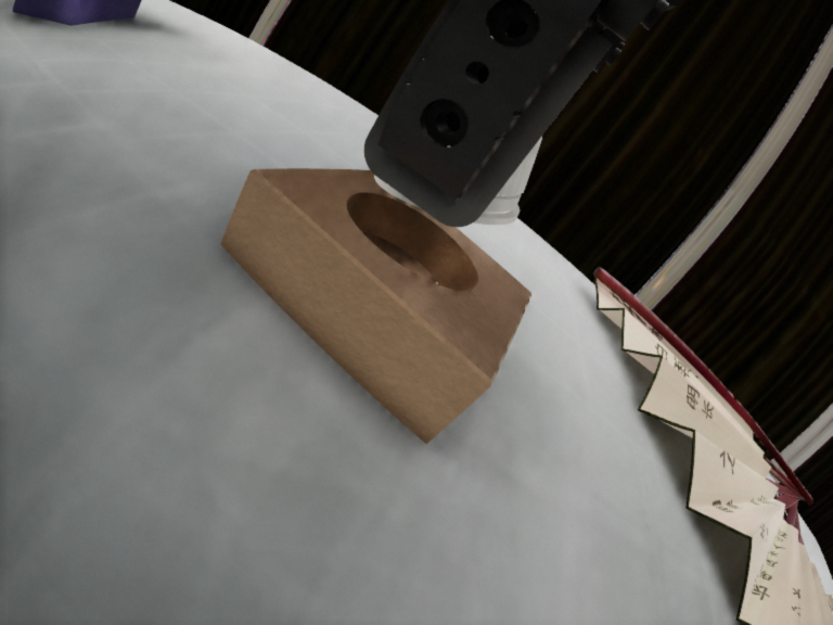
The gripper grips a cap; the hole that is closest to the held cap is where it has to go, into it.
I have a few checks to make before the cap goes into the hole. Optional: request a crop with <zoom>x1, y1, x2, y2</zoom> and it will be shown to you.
<zoom>230, 90, 520, 380</zoom>
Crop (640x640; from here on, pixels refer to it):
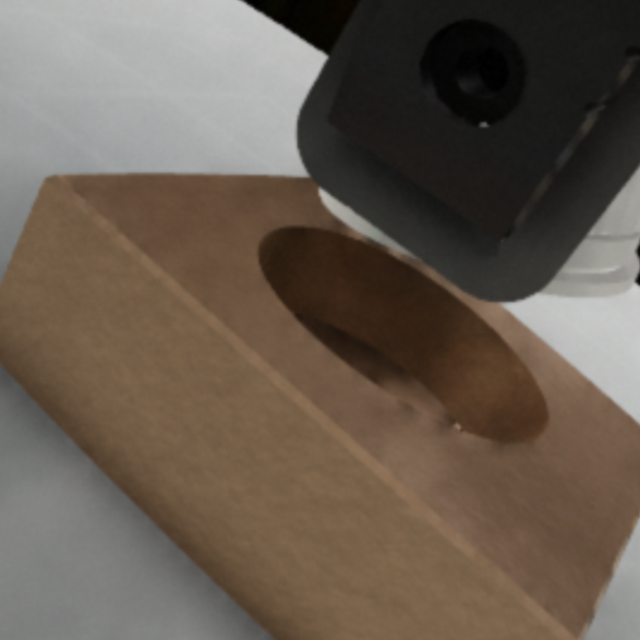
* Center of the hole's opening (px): (409, 322)
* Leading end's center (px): (479, 223)
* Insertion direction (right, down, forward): [-0.55, 0.69, 0.47]
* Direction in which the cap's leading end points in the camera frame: [-0.25, 0.79, 0.57]
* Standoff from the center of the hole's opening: 12 mm
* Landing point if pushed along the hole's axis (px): (409, 320)

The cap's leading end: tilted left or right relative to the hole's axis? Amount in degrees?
Right, 18 degrees

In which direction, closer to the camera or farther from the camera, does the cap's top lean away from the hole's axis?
Closer

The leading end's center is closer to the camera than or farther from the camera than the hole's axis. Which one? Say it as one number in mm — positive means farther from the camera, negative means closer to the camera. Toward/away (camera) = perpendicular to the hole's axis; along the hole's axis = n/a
1
